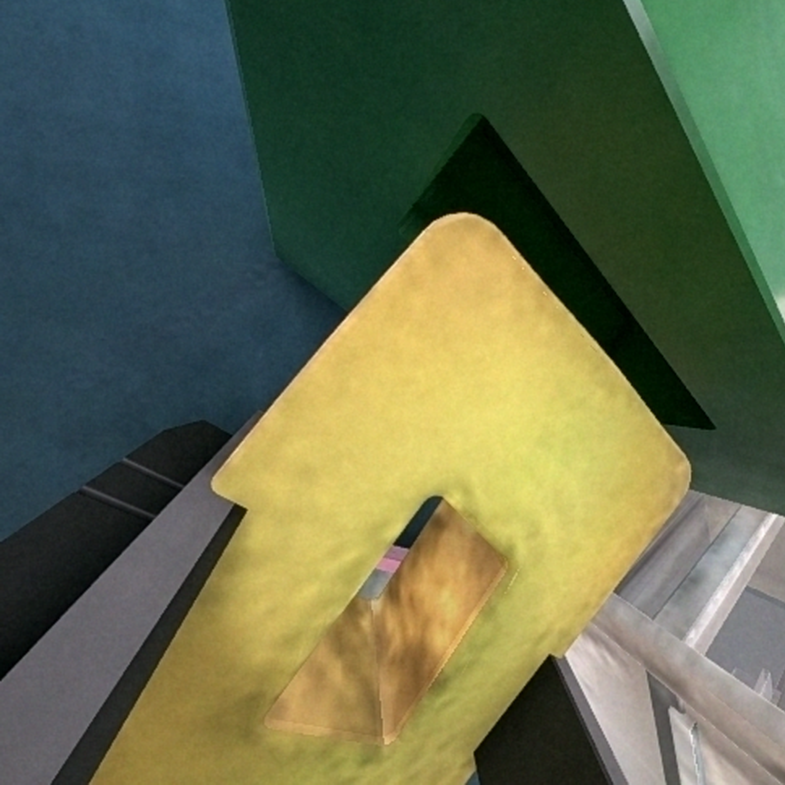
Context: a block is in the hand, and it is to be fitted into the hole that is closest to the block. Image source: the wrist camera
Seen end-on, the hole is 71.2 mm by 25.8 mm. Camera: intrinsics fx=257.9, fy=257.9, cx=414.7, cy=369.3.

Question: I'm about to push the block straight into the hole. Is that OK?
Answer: No. Tilt the block's rear end 11° right and 10° to the near side, pivoting on its leading end. Shift the block 1.4 mm left and 1.8 mm to the near side. Then guide it straight in.
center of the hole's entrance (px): [556, 330]
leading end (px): [555, 351]
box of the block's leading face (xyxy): [423, 199, 699, 458]
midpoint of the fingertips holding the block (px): [384, 536]
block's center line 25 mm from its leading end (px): [477, 451]
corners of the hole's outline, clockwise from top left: [476, 104], [719, 431], [586, 414], [394, 229]
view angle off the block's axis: 69°
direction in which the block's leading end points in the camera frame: [0.62, -0.79, 0.02]
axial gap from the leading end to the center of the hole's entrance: 3.5 mm
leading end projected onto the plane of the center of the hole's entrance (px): [561, 337]
